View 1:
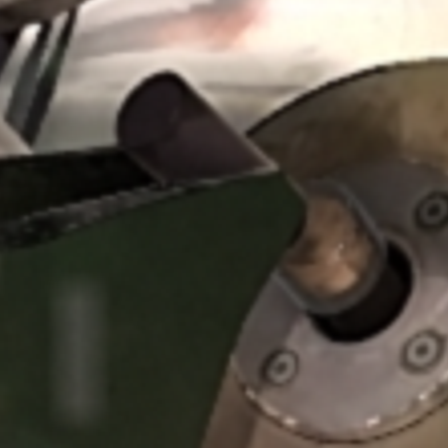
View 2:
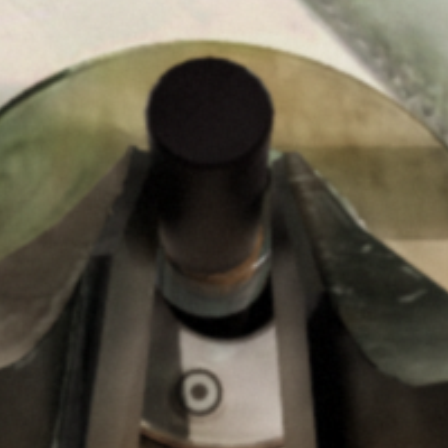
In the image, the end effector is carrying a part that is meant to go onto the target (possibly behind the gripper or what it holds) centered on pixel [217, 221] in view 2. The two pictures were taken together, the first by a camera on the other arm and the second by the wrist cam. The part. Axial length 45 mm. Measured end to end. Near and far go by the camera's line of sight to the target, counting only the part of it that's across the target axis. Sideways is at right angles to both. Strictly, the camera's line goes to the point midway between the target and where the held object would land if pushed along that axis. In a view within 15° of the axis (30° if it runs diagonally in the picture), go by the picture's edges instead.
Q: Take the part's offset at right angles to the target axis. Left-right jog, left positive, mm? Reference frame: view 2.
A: -1.1 mm

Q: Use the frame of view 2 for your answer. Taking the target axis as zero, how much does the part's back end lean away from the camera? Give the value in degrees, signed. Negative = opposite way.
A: -7

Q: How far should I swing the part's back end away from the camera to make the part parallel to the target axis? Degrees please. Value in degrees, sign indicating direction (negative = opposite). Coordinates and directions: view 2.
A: 7

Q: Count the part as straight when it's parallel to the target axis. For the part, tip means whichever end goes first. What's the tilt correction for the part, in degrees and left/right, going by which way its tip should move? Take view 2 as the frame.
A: 4° left

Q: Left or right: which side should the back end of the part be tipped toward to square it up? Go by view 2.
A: Right

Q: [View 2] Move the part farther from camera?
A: Yes

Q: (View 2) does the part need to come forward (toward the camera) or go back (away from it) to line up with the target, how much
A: back, 4.6 mm
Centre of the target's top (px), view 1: (304, 224)
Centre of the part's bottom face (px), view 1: (276, 223)
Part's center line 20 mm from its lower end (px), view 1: (221, 175)
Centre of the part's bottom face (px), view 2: (210, 228)
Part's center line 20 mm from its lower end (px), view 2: (209, 183)
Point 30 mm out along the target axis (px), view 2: (235, 134)
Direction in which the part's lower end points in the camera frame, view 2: [0.00, 0.50, 0.87]
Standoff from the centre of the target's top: 5.5 mm
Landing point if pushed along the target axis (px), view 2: (207, 241)
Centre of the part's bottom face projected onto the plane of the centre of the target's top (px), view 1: (287, 237)
